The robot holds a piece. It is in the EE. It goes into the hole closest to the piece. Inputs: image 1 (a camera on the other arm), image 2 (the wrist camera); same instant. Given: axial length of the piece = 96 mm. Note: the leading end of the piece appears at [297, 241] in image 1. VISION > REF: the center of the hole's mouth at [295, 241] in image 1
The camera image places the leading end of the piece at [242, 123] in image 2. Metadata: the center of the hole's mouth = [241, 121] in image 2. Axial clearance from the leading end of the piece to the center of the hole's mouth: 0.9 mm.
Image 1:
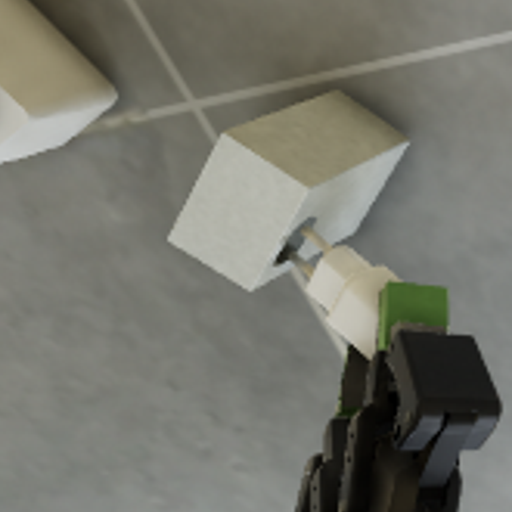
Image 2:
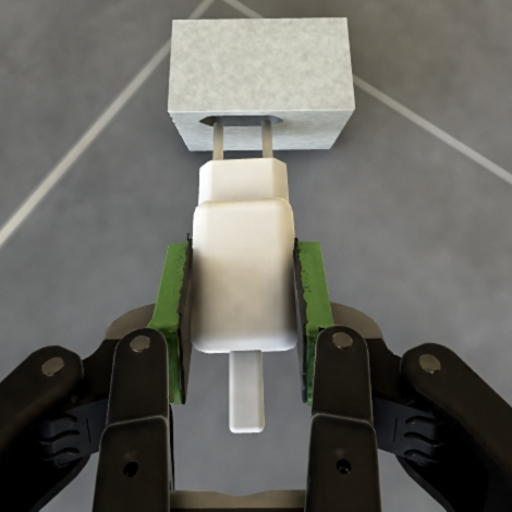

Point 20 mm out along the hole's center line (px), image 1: [336, 268]
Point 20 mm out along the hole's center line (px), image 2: [241, 173]
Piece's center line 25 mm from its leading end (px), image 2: [243, 185]
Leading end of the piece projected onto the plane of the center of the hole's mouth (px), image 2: [242, 121]
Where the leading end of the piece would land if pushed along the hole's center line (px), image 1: [295, 240]
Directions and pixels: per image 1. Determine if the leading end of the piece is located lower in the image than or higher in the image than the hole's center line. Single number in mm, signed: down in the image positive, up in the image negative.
0
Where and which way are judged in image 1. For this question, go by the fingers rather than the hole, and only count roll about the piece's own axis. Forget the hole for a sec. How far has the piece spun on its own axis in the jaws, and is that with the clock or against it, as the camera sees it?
3 degrees against the clock
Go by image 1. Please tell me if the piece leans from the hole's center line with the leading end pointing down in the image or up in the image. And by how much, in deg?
8 degrees up
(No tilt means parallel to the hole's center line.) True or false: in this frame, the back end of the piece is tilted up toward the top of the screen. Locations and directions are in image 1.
False
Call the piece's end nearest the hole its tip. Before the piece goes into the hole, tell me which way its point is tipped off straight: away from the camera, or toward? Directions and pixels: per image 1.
Away
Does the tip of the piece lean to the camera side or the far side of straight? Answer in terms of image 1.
It leans to the far side, by 8°.
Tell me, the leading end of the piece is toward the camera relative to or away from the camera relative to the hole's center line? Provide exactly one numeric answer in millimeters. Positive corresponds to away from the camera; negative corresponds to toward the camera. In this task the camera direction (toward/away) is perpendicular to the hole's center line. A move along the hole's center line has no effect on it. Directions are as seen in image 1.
0
